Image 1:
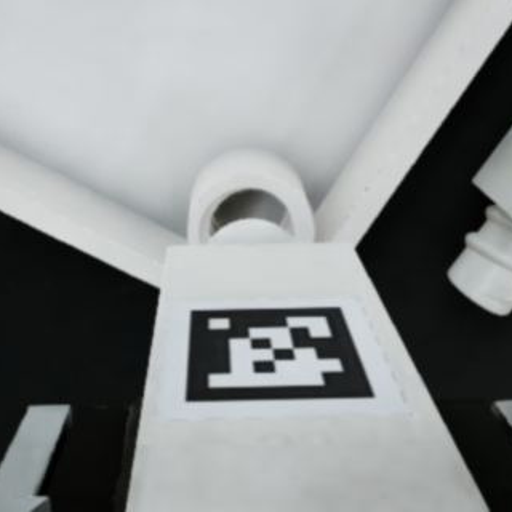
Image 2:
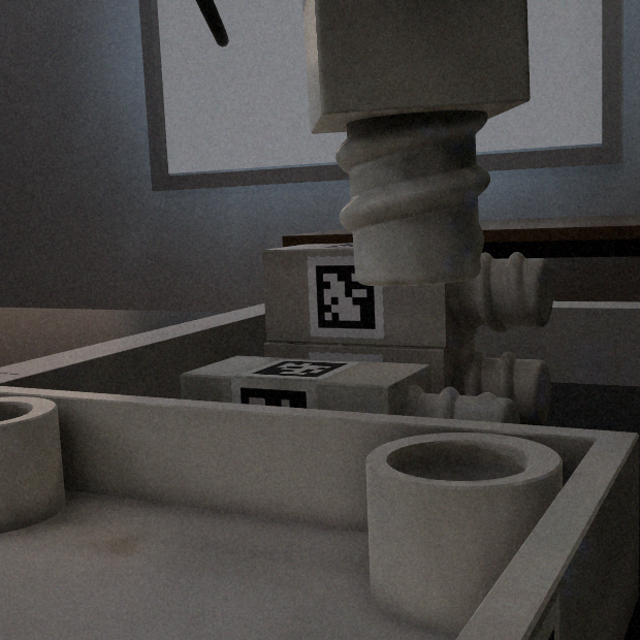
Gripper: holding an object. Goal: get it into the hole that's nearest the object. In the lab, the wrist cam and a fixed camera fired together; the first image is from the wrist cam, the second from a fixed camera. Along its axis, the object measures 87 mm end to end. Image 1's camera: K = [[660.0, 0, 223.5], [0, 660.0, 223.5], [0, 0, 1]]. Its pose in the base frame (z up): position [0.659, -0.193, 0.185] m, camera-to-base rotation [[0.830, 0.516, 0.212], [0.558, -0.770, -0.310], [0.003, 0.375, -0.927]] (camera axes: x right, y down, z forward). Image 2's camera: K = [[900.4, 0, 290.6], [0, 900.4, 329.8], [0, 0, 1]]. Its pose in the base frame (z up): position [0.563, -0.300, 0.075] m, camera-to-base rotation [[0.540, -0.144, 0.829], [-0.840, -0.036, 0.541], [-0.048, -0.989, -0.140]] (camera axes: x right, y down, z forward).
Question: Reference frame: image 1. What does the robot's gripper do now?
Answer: Move the object 6 mm farther from the camera. Then guide it straight in.
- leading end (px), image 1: (250, 262)
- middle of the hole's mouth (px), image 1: (247, 232)
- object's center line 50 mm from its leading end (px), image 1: (271, 414)
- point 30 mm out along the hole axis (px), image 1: (252, 287)
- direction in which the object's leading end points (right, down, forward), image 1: [-0.02, -0.36, 0.93]
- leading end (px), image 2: (417, 281)
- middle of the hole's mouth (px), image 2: (457, 458)
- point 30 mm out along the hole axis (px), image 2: (453, 279)
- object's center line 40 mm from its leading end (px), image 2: (405, 26)
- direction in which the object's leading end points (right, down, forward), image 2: [0.07, 0.99, 0.12]
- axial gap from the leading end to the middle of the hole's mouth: 30 mm
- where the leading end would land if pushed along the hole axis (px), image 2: (422, 461)
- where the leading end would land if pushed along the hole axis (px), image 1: (245, 210)
